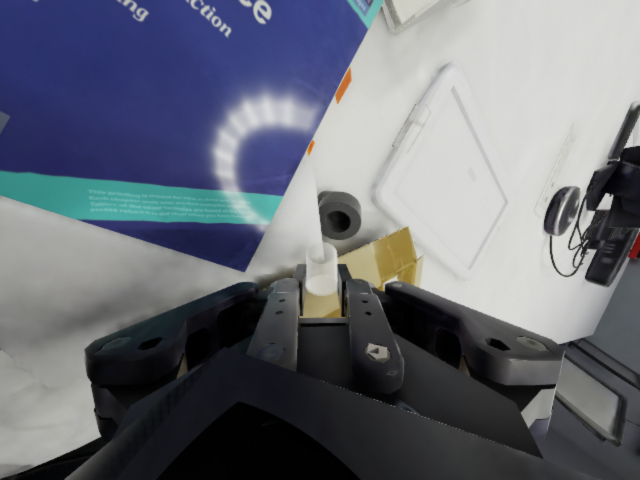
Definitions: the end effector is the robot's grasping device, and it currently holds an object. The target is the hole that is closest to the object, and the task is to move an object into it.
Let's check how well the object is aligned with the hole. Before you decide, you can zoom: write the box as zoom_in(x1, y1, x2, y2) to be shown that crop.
zoom_in(260, 200, 410, 350)
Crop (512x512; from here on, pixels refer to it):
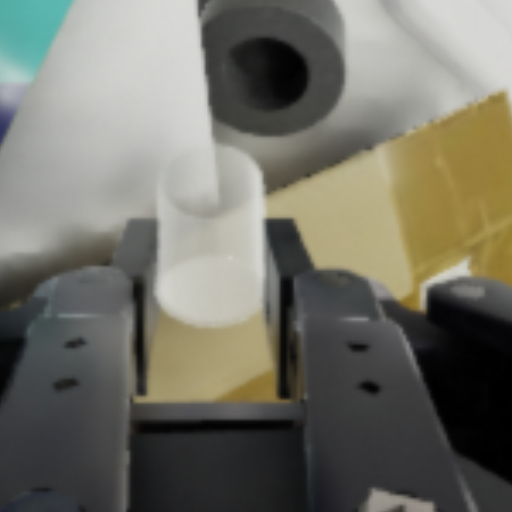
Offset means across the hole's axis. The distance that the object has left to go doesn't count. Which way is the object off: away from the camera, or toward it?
toward
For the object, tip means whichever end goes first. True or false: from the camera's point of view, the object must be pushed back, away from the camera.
True
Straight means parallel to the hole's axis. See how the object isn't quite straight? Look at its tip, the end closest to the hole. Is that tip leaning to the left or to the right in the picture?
Left
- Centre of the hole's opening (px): (264, 75)
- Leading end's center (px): (210, 184)
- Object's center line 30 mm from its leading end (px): (211, 286)
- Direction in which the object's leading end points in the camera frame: [0.00, -0.62, 0.78]
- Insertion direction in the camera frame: [0.17, -0.63, 0.76]
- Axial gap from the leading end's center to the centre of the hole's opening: 52.8 mm
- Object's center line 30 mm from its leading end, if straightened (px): (186, 286)
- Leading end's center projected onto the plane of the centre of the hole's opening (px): (240, 61)
